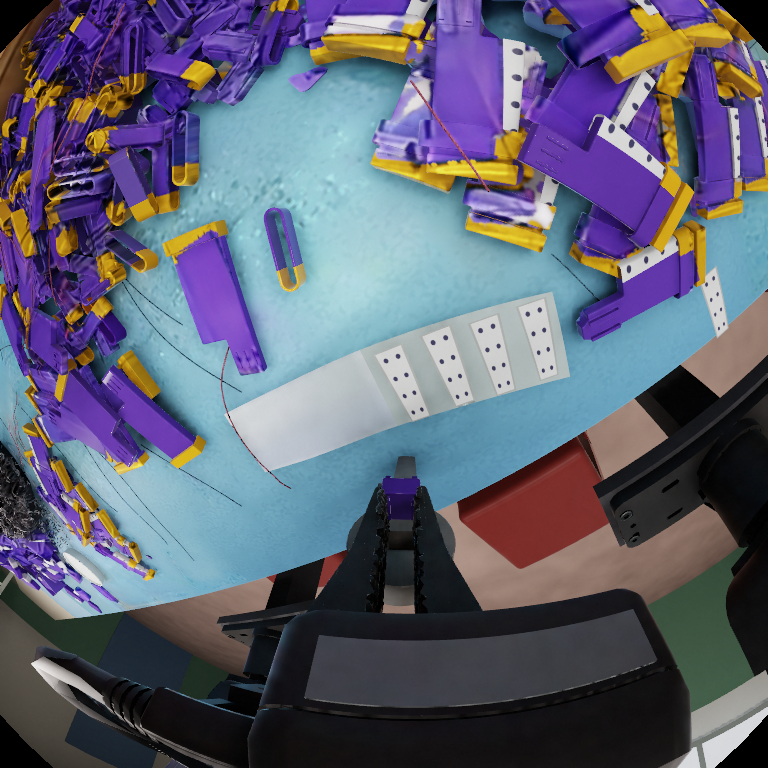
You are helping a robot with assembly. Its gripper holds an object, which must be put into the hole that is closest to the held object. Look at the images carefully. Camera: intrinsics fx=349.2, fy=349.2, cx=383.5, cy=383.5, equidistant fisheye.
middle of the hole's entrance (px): (400, 540)
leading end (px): (401, 512)
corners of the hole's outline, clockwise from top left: (385, 530), (417, 531), (416, 550), (383, 549)
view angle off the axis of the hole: 36°
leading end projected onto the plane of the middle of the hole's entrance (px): (402, 541)
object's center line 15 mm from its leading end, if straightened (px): (400, 488)

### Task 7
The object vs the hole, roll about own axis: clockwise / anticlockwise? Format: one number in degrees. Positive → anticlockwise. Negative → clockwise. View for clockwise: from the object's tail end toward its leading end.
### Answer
1

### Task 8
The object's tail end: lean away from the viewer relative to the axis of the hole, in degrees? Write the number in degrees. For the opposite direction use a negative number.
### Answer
-16
